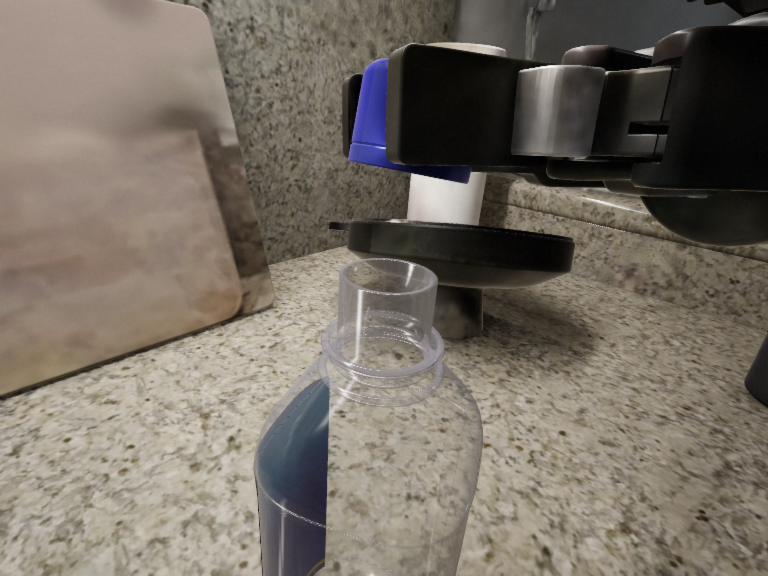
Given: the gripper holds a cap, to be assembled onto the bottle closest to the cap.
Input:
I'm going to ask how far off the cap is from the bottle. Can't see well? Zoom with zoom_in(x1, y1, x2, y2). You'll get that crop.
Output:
zoom_in(320, 130, 510, 320)
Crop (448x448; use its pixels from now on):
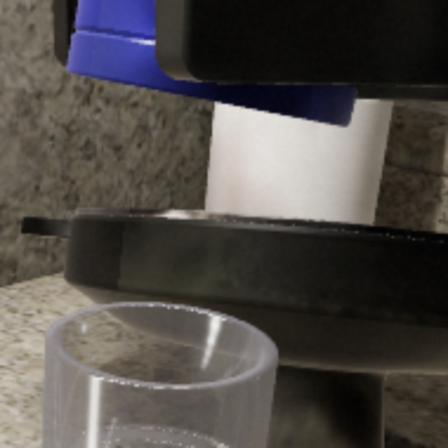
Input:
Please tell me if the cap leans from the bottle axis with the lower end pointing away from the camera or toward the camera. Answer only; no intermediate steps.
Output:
toward
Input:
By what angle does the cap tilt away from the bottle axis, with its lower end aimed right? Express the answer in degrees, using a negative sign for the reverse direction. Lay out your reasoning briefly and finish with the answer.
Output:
Lower end at (207, 100)
10 mm back along its center line: (226, 3)
If it were straight, that would be at (216, 2)
The difference has a component of 10.2 px right
At about 9.59 px/mm, that's 10.2 / 9.59 = 1.1 mm
Its rear end leans asin(1.1 / 10) = 6° that way, so its lower end points left
Final answer: -6
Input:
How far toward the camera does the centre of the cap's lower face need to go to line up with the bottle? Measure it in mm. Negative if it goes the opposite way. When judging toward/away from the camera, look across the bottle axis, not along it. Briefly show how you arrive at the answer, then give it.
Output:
Lower end at (207, 100), bottle at (161, 342)
Gap along the axis ≈ 24.3 mm
Pushed straight on, it lands at (187, 312)
Its miss has a component of 32.0 px away from the camera
Scale that way ≈ 3.19 px/mm
Offset = 32.0 / 3.19 = 10.0 mm
Final answer: 10.0
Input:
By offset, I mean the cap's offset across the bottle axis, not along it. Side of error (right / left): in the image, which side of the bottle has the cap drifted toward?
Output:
Right
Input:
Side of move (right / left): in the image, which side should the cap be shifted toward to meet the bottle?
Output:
Left
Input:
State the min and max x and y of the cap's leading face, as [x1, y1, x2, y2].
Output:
[66, 73, 348, 128]
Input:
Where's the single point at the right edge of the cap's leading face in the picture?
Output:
(347, 128)
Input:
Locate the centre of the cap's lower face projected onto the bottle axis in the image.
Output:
(180, 114)
